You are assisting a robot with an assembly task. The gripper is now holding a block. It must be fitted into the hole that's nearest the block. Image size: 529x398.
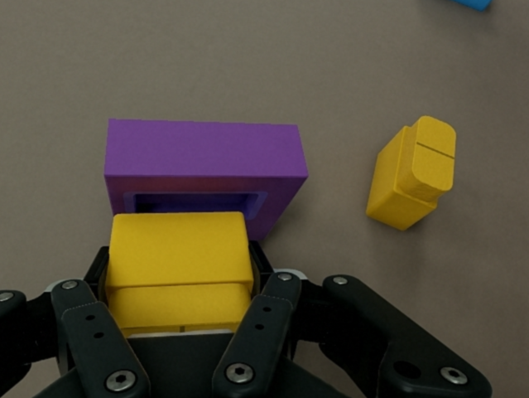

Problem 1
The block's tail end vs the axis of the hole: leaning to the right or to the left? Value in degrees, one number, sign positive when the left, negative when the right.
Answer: 0
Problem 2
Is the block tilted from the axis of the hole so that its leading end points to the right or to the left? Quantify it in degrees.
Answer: 0°
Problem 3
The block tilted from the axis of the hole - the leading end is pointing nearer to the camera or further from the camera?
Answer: Further
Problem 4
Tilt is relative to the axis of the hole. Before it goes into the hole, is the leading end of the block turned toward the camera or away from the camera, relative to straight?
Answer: away
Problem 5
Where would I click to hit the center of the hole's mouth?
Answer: [195, 207]
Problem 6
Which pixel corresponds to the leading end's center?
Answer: [179, 233]
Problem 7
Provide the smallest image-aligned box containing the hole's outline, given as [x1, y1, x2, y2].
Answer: [132, 193, 259, 219]
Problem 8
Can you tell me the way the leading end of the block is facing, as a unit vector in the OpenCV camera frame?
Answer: [-0.10, -0.65, 0.76]
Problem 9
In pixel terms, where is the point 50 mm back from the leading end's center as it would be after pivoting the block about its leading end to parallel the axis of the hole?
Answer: [182, 341]
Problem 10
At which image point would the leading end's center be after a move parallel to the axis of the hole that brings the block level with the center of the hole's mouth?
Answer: [179, 206]
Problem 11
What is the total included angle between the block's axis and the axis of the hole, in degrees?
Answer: 19°
